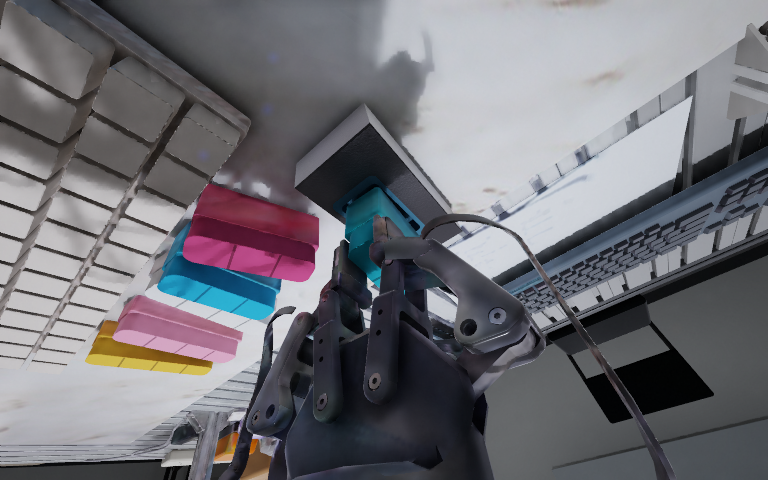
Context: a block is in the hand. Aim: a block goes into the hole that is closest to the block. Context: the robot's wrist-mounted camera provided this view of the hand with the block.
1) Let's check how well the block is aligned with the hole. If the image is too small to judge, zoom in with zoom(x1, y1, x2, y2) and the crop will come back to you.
zoom(310, 130, 450, 270)
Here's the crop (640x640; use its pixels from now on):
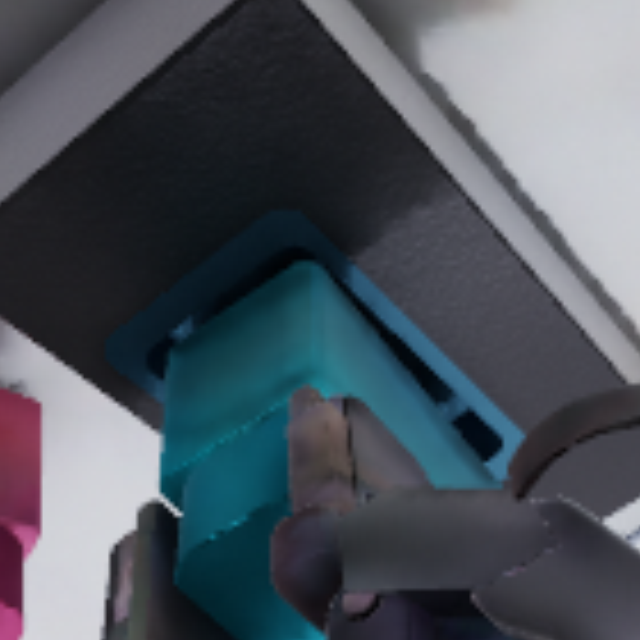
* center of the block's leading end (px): (343, 428)
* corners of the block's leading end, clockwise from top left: (158, 354), (310, 251), (511, 496), (371, 574)
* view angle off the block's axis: 36°
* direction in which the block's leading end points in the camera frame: [-0.04, -0.63, 0.78]
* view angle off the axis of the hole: 43°
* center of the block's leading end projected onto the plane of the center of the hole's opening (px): (337, 403)
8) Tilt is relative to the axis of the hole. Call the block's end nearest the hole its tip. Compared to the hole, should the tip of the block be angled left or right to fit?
Left.
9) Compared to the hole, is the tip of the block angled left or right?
Right.
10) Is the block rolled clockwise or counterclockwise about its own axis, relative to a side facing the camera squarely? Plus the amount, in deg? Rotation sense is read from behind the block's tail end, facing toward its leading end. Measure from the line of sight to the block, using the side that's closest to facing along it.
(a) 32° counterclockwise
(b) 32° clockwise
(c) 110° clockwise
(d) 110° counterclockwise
a
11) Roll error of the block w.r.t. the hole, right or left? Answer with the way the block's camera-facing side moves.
right
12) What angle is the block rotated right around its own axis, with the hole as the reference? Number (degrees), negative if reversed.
3
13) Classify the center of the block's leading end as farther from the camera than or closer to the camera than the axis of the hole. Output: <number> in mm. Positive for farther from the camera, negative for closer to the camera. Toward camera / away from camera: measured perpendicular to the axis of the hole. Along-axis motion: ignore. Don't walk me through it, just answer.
-0.6
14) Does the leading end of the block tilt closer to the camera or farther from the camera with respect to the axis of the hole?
farther
